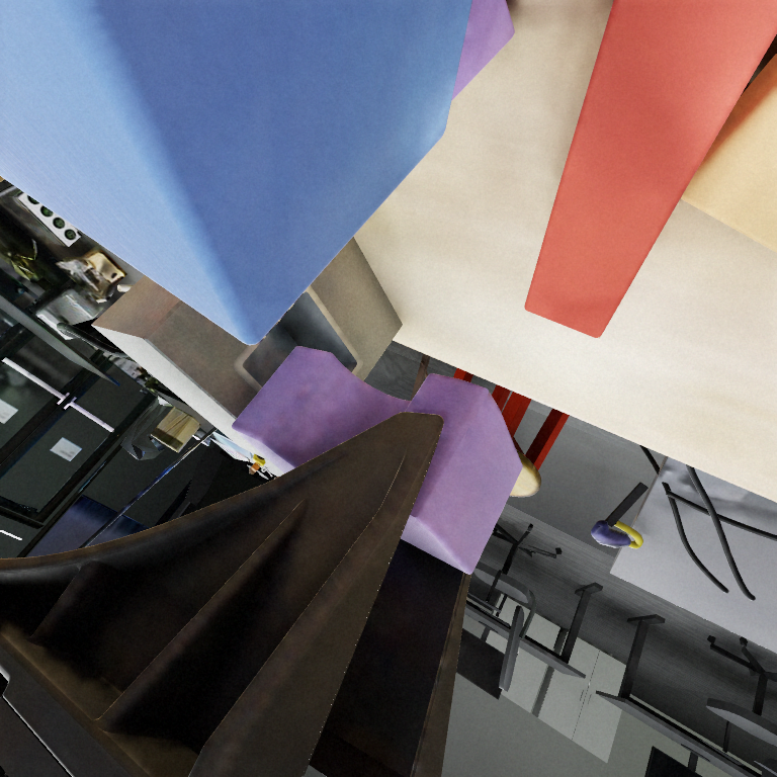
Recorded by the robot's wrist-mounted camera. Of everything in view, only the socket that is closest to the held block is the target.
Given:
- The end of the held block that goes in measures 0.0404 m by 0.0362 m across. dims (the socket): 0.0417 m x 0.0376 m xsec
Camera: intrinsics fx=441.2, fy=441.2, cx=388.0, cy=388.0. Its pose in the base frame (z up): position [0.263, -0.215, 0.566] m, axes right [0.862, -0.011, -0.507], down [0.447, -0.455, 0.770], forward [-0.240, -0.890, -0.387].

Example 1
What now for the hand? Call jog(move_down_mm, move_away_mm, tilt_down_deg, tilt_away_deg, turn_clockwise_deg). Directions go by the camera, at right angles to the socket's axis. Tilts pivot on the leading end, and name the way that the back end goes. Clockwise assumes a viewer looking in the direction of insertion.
jog(-20.0, 4.2, -1, -1, 0)
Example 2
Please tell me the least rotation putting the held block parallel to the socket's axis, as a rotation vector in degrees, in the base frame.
[0, 0, 1]
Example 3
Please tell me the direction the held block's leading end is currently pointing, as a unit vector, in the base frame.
[-0.89, -0.46, -0.01]
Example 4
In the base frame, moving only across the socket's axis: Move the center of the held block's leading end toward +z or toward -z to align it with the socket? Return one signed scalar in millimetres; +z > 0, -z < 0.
-19.8
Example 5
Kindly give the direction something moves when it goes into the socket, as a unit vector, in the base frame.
[-0.88, -0.48, 0.00]
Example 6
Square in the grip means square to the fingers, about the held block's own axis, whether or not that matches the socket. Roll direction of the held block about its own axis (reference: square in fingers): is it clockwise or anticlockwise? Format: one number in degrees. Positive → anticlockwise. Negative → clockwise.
0
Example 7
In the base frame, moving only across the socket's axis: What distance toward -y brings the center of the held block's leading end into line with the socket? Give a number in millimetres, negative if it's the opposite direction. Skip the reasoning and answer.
-4.4
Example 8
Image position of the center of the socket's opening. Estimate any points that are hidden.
(306, 364)
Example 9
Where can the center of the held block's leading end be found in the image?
(296, 417)
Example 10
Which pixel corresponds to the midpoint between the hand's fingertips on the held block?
(447, 459)
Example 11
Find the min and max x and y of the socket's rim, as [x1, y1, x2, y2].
[240, 289, 358, 433]
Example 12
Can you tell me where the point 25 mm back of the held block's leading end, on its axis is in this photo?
(344, 434)
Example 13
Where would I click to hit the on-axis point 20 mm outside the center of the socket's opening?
(342, 372)
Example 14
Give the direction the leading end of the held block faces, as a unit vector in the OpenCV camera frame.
[-0.76, -0.19, 0.63]
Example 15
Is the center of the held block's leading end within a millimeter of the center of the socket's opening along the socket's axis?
No
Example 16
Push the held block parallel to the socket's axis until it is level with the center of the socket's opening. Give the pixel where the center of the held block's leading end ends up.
(283, 412)
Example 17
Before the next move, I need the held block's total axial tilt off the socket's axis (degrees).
1
